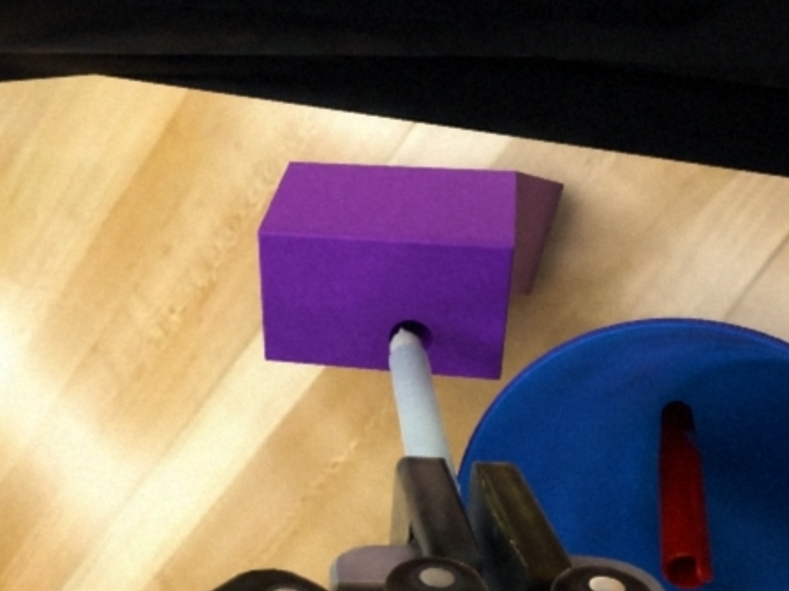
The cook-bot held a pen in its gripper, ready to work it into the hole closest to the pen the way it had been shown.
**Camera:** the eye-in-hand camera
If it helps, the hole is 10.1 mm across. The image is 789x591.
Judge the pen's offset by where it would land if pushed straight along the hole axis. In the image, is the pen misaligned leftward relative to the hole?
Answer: Yes
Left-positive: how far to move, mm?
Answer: -2 mm
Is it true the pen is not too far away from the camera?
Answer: Yes
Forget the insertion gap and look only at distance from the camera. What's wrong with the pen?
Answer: Too close to the camera.
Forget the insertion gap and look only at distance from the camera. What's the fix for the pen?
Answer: Move it away from the camera.
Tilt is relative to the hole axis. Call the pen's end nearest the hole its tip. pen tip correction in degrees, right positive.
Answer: 10
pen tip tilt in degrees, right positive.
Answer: -10
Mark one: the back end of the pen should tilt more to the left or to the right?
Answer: left
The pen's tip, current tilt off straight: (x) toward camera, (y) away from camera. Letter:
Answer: y
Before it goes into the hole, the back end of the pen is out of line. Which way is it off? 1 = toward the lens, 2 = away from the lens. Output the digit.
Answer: 1
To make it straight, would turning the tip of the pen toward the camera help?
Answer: Yes
